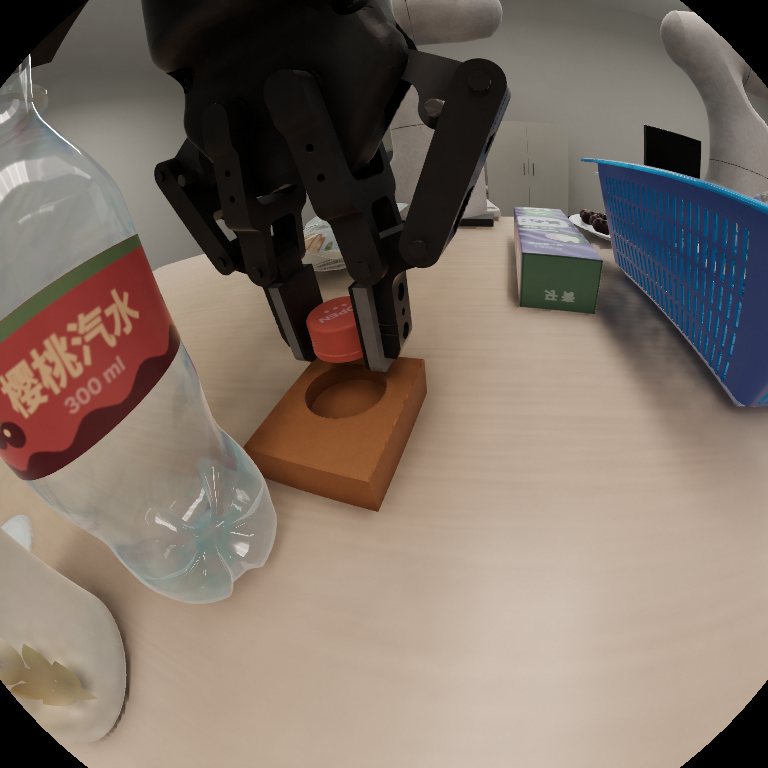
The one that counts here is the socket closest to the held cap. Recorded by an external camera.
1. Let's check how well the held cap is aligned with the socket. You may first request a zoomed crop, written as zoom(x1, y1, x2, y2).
zoom(240, 290, 420, 470)
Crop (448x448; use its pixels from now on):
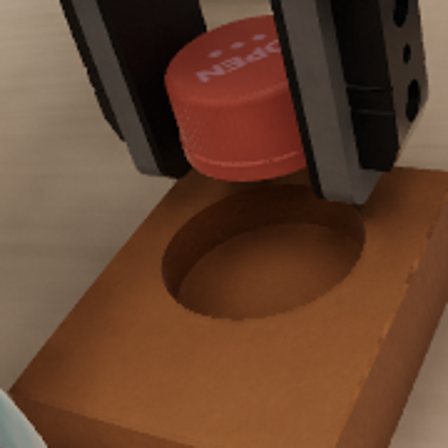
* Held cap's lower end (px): [267, 128]
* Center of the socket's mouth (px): [261, 245]
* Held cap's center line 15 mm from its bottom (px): [247, 51]
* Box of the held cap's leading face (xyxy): [185, 83, 352, 182]
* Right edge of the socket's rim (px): [362, 219]
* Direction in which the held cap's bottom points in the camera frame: [0.15, 0.74, 0.65]
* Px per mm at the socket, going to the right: 6.0
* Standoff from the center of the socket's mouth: 14.5 mm
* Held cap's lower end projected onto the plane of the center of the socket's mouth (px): [284, 197]
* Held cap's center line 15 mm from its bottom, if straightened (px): [249, 49]
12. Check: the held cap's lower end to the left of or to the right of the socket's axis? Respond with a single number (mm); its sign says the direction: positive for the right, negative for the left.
5.8
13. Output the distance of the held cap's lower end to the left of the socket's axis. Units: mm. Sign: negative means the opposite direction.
-5.8
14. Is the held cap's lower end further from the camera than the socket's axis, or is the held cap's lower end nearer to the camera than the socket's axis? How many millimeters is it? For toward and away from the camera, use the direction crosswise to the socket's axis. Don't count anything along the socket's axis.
Further, 12.1 mm
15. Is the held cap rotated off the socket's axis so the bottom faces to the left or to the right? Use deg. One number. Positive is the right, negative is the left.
1
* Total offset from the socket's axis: 13.4 mm
